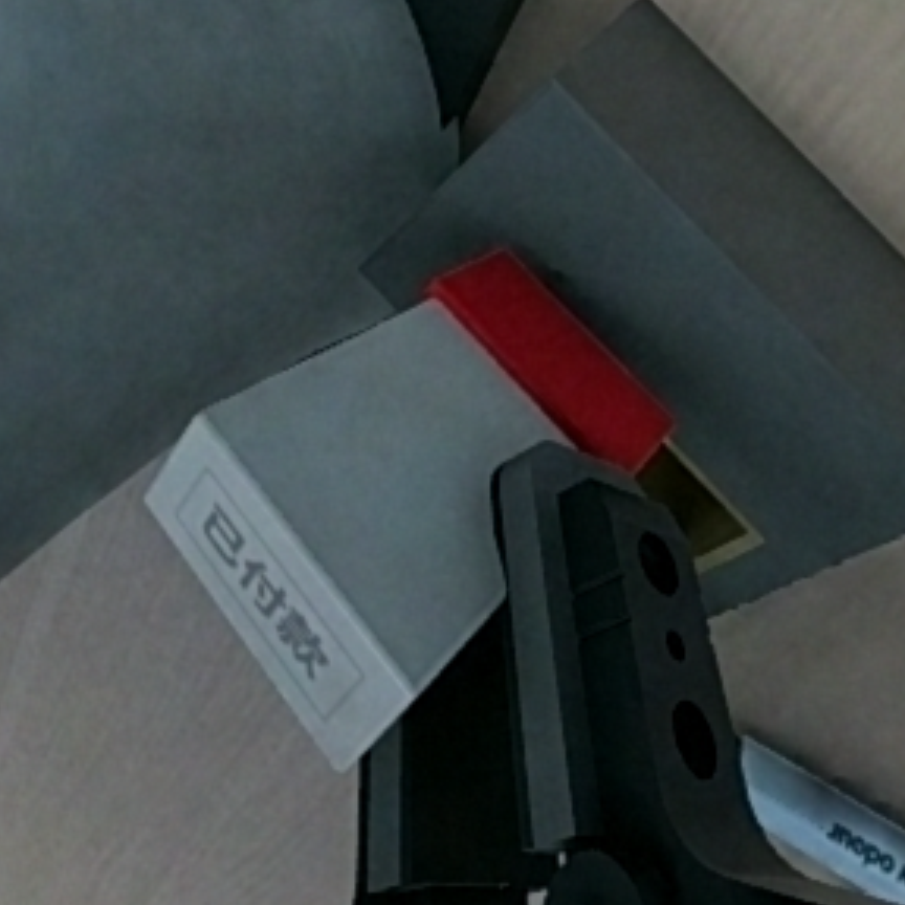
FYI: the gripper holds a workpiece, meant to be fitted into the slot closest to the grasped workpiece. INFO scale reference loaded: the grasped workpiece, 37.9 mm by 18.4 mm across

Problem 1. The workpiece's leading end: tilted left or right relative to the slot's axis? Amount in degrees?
10 degrees right
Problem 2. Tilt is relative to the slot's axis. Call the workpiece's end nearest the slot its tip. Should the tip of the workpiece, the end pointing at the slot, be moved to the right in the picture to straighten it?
No
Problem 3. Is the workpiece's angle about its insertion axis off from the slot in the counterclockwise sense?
Yes.
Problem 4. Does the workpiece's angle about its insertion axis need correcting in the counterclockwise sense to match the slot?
No.
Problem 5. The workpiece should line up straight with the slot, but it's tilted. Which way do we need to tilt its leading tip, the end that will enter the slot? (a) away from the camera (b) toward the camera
b
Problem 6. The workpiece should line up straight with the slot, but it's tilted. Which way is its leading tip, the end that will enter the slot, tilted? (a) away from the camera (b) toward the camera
a
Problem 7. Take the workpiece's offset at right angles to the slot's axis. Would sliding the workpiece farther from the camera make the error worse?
No
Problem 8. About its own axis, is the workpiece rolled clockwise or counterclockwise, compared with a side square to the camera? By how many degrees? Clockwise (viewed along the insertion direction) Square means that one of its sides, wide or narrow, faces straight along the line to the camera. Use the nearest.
11 degrees counterclockwise
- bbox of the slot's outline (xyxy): [520, 363, 749, 570]
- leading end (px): [556, 367]
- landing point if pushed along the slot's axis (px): [578, 331]
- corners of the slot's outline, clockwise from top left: [520, 411], [588, 363], [749, 532], [671, 570]
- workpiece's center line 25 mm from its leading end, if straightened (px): [490, 475]
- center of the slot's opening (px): [631, 469]
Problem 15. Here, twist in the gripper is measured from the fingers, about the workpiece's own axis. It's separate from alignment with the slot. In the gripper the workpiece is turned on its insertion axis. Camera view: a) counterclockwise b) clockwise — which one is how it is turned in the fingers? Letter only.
a
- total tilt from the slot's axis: 16 degrees
